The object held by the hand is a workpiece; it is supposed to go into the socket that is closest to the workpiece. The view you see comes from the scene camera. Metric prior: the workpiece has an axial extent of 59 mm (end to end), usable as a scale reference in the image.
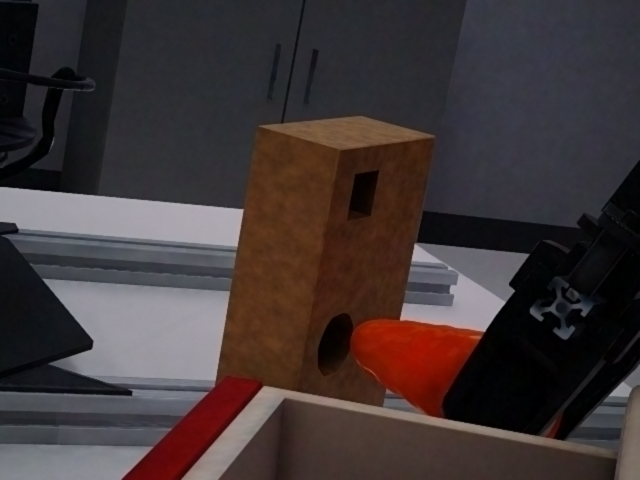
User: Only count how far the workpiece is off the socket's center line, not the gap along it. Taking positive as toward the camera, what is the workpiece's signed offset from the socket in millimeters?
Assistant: +8 mm
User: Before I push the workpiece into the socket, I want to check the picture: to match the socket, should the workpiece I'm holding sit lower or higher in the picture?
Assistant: lower
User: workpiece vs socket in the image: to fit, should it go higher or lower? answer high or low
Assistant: low
